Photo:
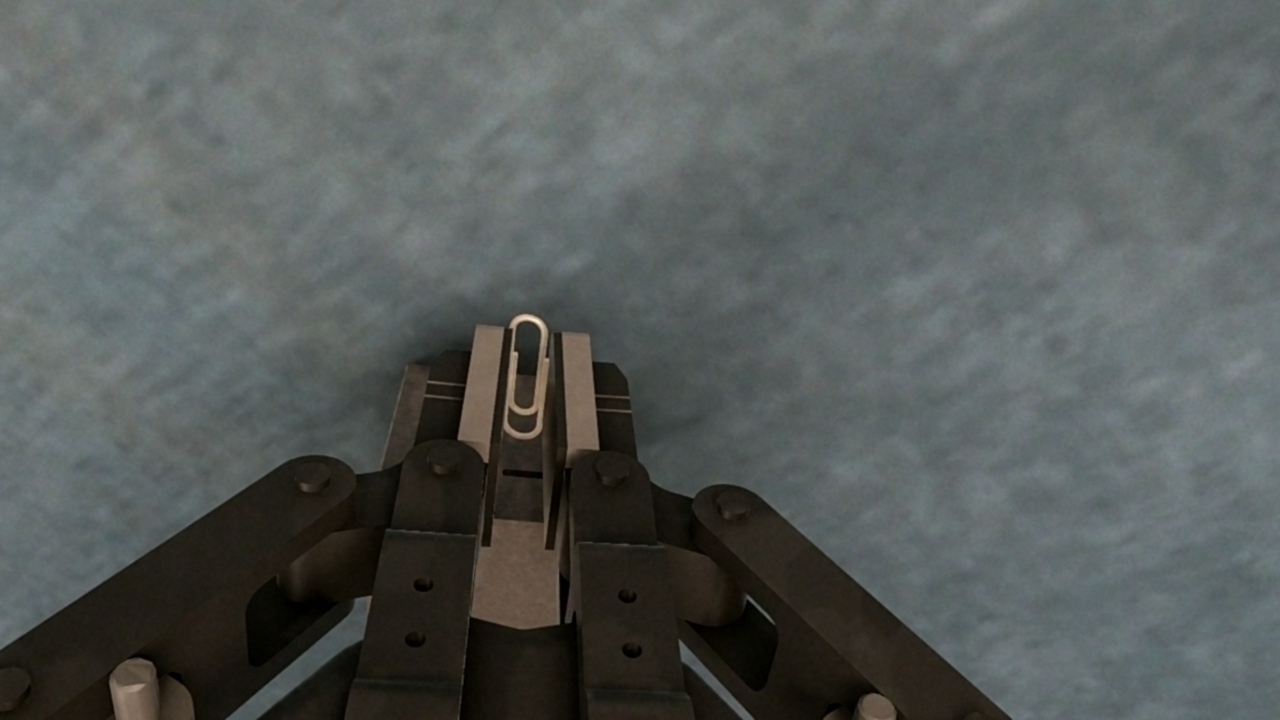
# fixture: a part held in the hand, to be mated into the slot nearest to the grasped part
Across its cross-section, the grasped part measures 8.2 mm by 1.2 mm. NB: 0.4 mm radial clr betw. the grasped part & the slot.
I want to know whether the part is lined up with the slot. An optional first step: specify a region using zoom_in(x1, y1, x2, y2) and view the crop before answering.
zoom_in(420, 290, 650, 520)
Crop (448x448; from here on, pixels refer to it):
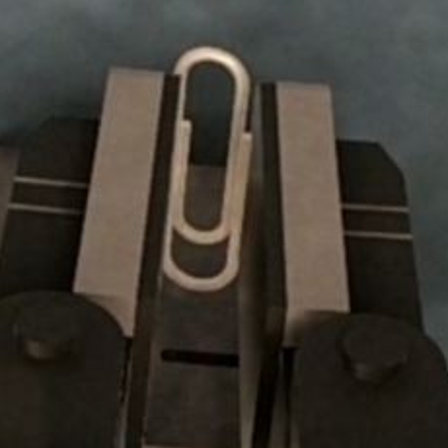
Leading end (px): (195, 288)
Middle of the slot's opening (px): (205, 358)
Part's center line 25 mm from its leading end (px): (216, 81)
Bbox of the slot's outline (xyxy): [159, 348, 251, 369]
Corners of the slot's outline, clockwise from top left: (160, 348), (251, 356), (250, 369), (159, 361)
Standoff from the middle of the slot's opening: 0.0054 m
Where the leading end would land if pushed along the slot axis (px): (191, 330)
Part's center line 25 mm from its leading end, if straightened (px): (215, 79)
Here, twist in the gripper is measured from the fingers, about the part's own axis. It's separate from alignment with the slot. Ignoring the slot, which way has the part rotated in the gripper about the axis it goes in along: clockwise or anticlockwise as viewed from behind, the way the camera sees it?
clockwise
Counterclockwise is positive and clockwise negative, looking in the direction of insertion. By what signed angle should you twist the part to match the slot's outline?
+10°
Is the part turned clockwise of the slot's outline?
Yes.
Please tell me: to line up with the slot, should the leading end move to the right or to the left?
Right
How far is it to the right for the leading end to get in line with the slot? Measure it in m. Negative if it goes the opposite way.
0.0017
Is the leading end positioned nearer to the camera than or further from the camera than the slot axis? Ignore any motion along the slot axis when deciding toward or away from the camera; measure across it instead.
Further
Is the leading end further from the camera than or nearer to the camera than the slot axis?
Further
